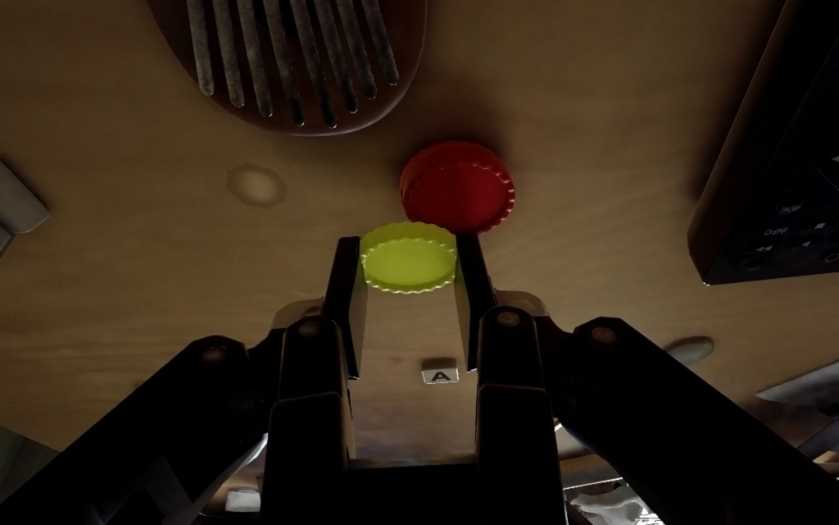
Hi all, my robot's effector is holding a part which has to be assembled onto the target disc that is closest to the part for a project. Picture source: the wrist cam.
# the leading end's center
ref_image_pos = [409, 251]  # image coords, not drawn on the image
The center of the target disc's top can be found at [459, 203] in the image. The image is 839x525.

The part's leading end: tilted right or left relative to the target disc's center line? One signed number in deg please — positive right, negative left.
-1
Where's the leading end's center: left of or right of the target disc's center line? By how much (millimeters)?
left, 15.4 mm
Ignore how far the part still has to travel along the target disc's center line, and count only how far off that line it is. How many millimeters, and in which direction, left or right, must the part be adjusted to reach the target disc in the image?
15.4 mm, right
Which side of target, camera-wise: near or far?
Far.
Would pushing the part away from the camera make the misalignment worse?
Yes
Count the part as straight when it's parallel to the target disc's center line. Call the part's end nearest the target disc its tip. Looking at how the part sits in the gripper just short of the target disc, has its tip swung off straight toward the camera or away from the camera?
Its tip has swung 6° toward the camera.
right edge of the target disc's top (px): [515, 200]
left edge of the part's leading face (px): [357, 254]
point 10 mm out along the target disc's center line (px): [461, 230]
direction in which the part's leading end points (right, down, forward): [-0.04, -0.85, 0.52]
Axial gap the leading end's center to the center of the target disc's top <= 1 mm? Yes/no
no
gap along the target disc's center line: 5.0 mm
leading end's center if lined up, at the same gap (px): [460, 216]
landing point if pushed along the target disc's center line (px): [408, 239]
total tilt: 6°
